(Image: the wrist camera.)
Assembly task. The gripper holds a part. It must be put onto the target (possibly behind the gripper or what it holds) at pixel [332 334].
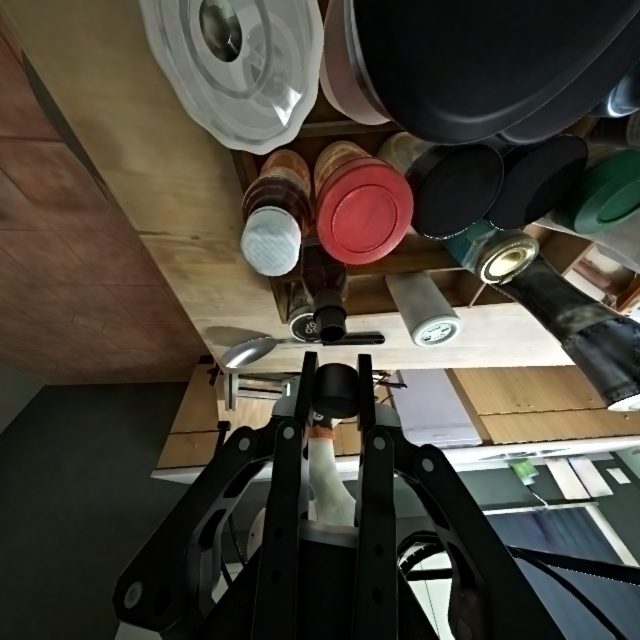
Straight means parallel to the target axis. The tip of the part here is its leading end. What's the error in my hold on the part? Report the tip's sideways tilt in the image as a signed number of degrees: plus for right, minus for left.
9°
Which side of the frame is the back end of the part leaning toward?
Left
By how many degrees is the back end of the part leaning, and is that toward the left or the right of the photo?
9°, toward the left.
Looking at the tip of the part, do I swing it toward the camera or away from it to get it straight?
Toward
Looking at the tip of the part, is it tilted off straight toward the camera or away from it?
Away
